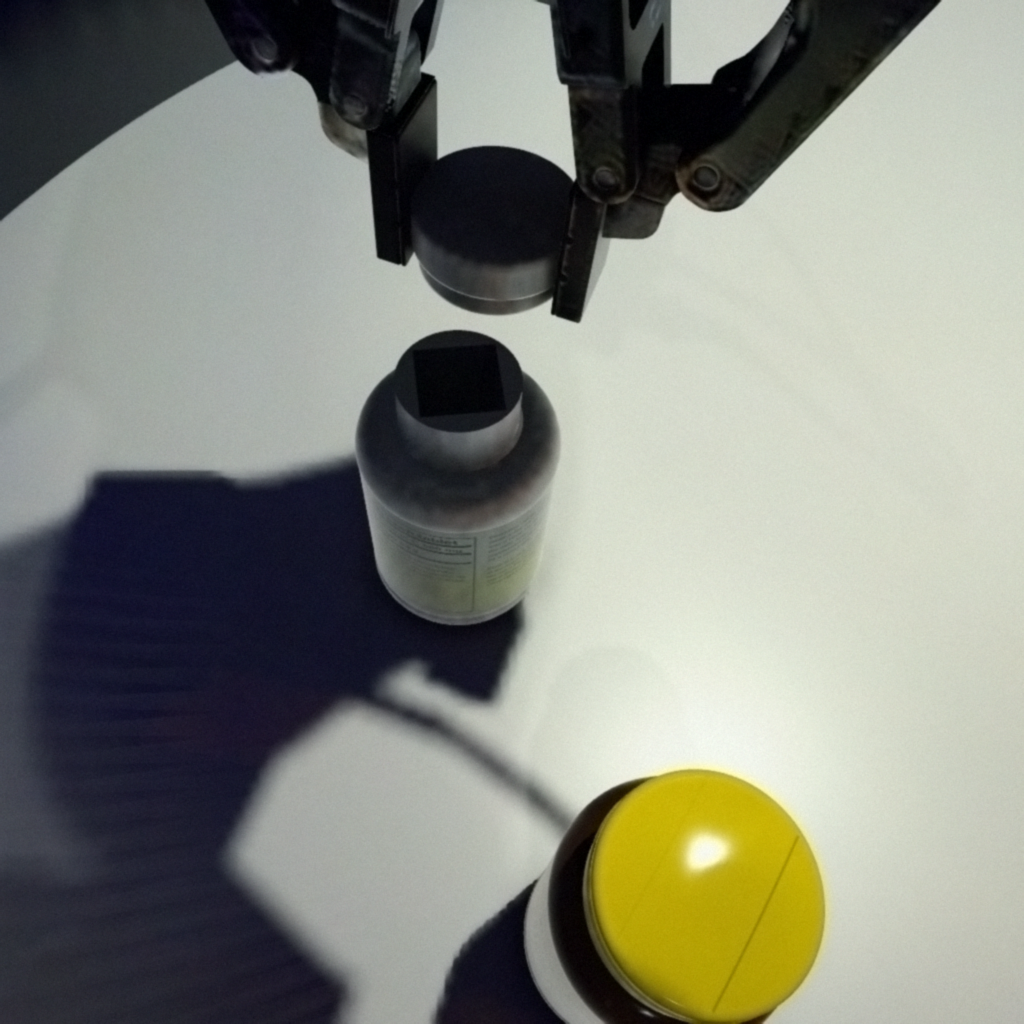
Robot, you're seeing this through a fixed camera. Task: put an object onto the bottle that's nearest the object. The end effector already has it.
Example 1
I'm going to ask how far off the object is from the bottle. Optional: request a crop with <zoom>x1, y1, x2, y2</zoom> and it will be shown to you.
<zoom>250, 120, 670, 540</zoom>
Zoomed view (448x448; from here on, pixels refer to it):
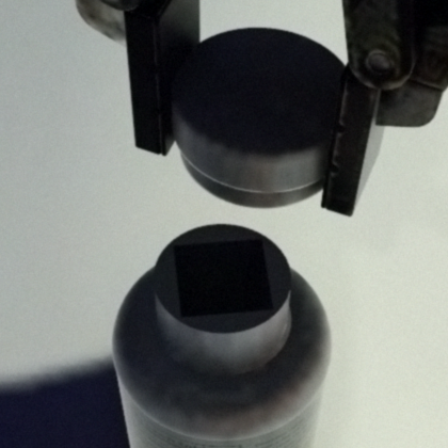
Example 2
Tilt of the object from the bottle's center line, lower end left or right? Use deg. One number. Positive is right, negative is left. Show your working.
Lower end at [260, 147]
10 mm back along its center line: [262, 113]
If it were straight, that would be at [261, 113]
The difference has a component of 1.0 px right
At about 4.62 px/mm, that's 1.0 / 4.62 = 0.2 mm
Its rear end leans asin(0.2 / 10) = 1° that way, so its lower end points left
Answer: -1
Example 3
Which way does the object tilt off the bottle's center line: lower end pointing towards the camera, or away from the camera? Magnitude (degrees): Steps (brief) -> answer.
If it were straight, the object would be seen about 46° from end-on
It's seen about 46° from end-on
Its rear end leans 46 - 46 = 0°
Answer: 0°
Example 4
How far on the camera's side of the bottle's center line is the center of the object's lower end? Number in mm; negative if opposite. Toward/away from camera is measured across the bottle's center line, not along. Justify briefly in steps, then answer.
Lower end at [260, 147], bottle at [222, 276]
Gap along the axis ≈ 19.1 mm
Pushed straight on, it lands at [257, 206]
Its miss has a component of 71.4 px away from the camera
Scale that way ≈ 3.26 px/mm
Offset = 71.4 / 3.26 = 21.9 mm
Answer: -21.9
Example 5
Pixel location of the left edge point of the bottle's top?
[152, 274]
